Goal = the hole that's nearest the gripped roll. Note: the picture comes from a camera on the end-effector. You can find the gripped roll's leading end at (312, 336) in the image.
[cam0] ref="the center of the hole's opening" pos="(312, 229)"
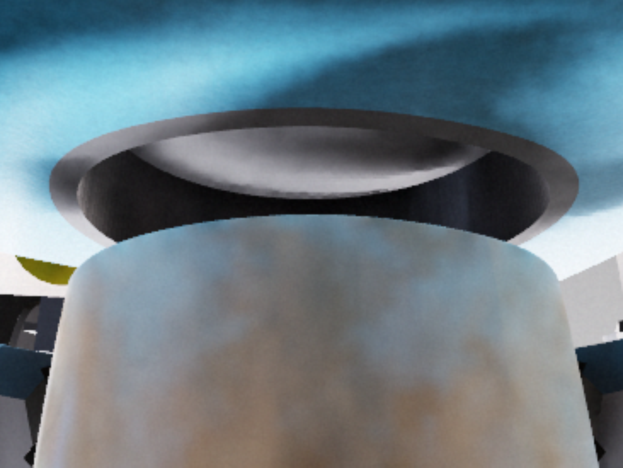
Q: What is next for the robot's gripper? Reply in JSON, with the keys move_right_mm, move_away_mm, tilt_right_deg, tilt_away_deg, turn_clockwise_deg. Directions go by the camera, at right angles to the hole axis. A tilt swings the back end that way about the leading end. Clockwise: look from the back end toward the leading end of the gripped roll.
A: {"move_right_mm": 0.1, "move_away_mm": 1.1, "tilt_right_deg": -1, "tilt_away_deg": 13, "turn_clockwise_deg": 0}
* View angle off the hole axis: 72°
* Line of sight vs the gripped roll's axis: 69°
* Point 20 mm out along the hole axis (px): (313, 362)
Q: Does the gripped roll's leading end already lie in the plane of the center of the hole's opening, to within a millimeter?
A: No
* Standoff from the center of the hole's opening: 16.3 mm
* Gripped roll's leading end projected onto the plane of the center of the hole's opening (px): (312, 227)
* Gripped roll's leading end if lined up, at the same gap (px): (313, 337)
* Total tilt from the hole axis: 13°
